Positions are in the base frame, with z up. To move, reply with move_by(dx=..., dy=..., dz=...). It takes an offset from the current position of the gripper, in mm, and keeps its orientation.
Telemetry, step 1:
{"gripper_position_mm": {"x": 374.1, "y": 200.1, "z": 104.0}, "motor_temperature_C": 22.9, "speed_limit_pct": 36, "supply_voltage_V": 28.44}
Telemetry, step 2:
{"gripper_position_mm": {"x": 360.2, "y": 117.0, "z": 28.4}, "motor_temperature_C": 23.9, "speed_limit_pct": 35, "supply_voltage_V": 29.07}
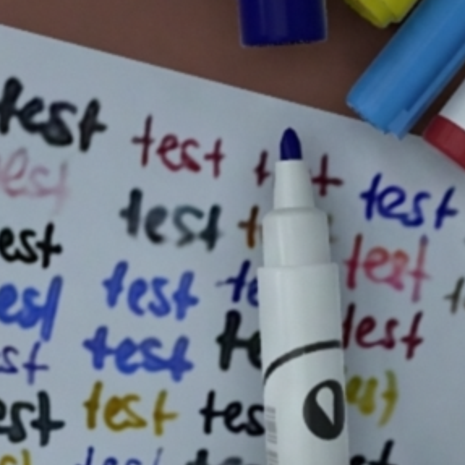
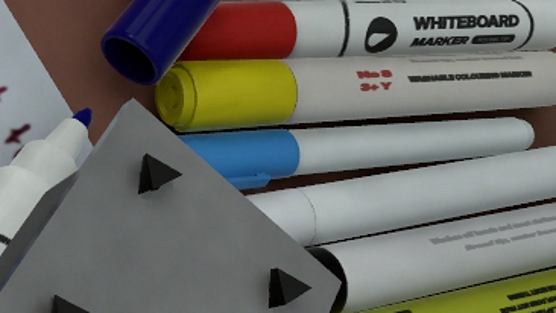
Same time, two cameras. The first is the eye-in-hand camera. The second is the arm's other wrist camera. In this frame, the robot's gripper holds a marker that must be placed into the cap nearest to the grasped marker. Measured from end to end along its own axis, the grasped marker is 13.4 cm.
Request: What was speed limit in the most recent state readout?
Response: 35%
